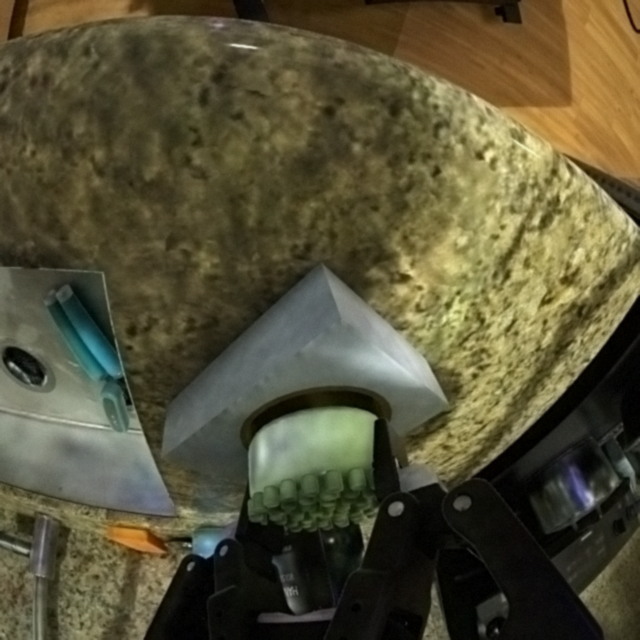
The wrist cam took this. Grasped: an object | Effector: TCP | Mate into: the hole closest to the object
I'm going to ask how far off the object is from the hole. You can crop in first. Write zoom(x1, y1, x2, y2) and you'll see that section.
zoom(150, 280, 410, 540)
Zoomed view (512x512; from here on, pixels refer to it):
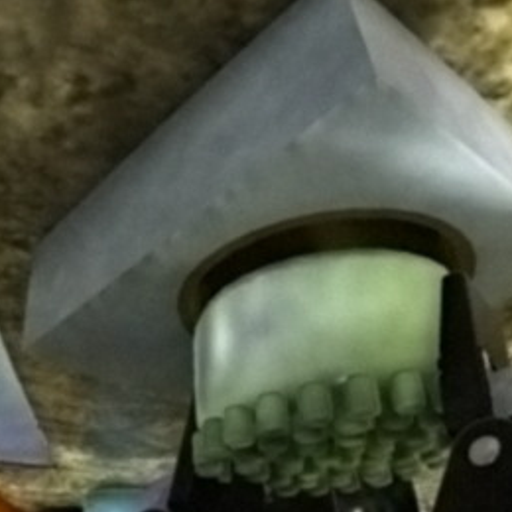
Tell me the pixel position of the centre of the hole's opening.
(330, 301)
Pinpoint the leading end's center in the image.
(331, 316)
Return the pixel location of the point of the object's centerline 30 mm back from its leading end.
(352, 441)
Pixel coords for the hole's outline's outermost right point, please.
(463, 272)
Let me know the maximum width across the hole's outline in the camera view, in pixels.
276 px
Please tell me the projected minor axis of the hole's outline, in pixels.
135 px
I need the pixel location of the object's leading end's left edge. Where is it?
(204, 334)
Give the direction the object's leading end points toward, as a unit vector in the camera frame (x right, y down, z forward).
[-0.15, -0.64, 0.76]
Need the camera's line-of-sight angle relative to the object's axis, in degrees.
62.3 degrees
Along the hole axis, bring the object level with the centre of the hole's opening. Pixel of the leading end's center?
(329, 307)
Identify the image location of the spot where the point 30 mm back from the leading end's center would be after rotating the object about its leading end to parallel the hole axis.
(356, 440)
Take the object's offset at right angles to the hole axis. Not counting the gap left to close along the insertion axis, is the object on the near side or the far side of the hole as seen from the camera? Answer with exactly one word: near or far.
far
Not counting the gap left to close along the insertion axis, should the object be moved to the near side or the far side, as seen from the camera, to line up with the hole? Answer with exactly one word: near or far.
near
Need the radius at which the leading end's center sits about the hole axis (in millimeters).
3 mm
